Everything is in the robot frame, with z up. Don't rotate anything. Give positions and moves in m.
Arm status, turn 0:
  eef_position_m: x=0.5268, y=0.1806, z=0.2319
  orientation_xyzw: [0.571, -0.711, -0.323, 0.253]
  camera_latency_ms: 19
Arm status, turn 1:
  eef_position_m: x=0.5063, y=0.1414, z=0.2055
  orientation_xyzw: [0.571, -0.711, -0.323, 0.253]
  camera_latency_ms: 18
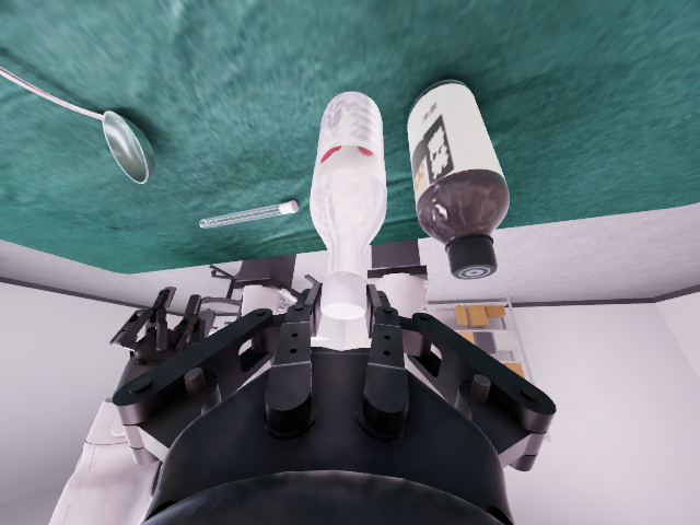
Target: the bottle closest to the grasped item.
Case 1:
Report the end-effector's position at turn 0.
x=0.5268, y=0.1806, z=0.2319

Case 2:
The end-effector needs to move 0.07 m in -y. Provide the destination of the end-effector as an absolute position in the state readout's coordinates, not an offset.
x=0.5063, y=0.0714, z=0.2055
